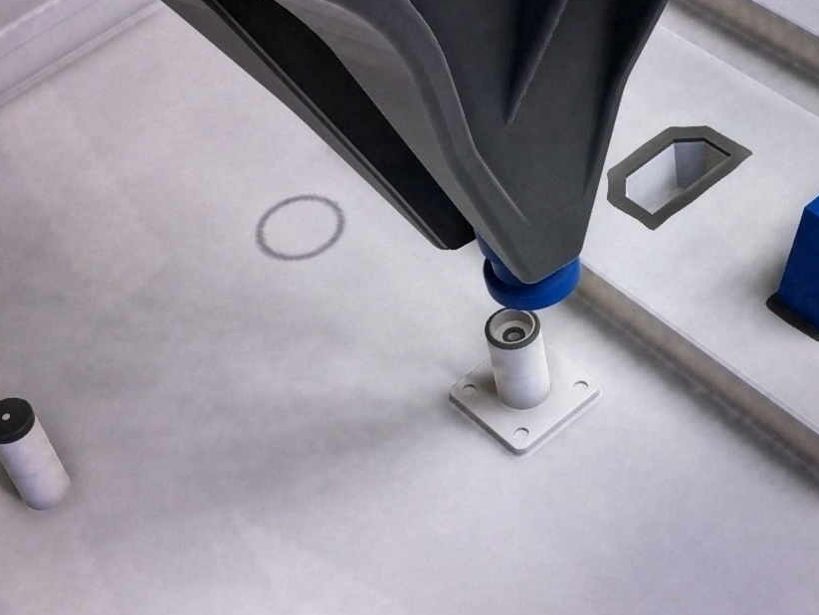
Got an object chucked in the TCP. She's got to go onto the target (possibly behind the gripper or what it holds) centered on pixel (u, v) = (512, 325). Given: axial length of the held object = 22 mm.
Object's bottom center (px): [534, 276]
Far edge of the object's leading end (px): [527, 242]
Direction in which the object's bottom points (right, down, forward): [0.19, 0.67, 0.72]
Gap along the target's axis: 12 mm
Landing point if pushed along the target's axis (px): [543, 329]
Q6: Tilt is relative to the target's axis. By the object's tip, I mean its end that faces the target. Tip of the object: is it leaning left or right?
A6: Right.
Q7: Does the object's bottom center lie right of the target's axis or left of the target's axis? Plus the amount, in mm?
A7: 4 mm right
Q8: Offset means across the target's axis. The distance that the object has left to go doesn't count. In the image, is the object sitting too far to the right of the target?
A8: Yes
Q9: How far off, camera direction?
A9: 2 mm too close to the camera.
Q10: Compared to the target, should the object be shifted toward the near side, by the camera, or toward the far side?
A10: Toward the far side, 2 mm.
